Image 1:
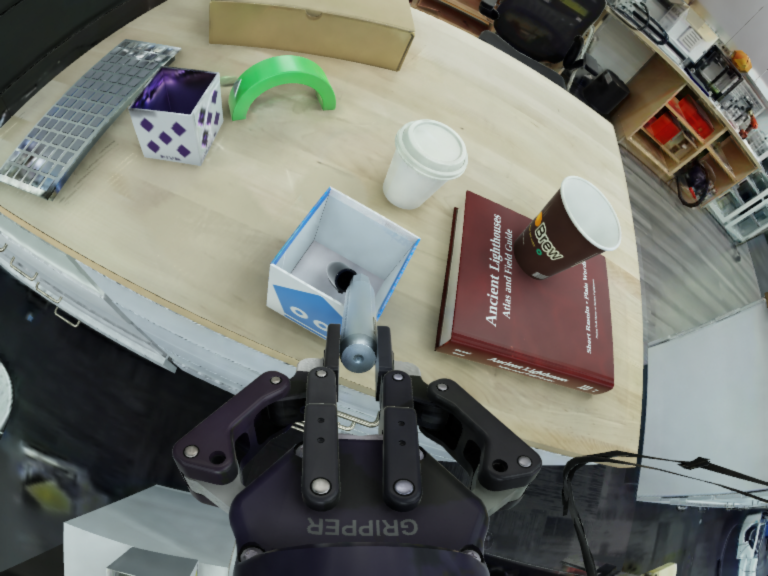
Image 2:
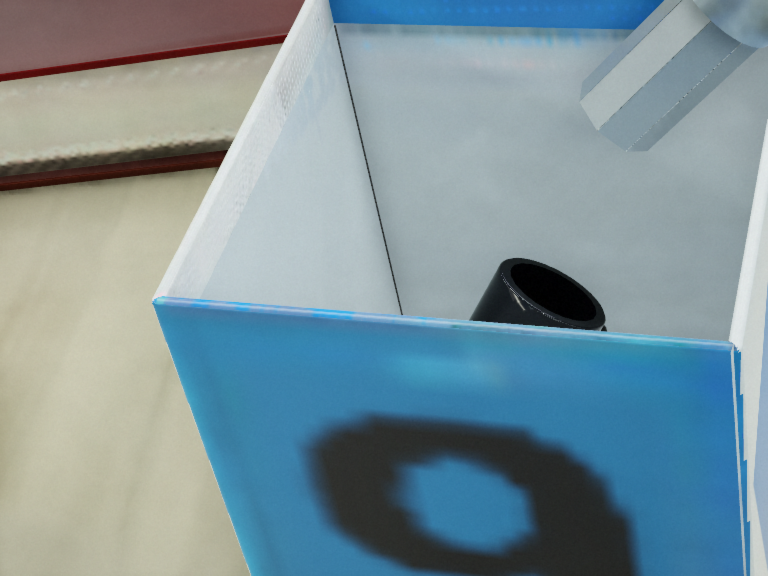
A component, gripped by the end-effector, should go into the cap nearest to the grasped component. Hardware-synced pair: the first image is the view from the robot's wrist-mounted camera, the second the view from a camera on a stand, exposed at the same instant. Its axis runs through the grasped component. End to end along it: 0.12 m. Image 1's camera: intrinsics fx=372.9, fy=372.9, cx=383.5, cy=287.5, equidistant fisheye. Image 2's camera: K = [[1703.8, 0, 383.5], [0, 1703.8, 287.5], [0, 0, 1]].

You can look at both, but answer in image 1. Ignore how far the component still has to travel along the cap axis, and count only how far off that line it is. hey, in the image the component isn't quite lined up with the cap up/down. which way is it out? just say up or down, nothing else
up
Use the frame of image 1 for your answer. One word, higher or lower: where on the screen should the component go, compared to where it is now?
lower
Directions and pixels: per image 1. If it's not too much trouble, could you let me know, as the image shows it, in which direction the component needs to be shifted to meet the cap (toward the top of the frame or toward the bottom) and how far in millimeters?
Toward the bottom of the frame, 8 mm
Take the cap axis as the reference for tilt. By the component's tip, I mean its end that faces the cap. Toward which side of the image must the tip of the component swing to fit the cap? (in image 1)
Left
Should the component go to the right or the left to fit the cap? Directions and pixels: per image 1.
It should go to the left.
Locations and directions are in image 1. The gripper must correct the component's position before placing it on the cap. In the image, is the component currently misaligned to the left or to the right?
To the right
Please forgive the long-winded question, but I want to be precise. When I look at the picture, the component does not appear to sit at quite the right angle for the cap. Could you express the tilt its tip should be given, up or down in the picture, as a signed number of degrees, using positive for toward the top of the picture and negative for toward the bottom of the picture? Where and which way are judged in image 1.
-2.8°
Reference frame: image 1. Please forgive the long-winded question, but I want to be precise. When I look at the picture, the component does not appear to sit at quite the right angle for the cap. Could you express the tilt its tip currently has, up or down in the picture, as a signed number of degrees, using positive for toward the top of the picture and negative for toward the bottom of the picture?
+2.8°
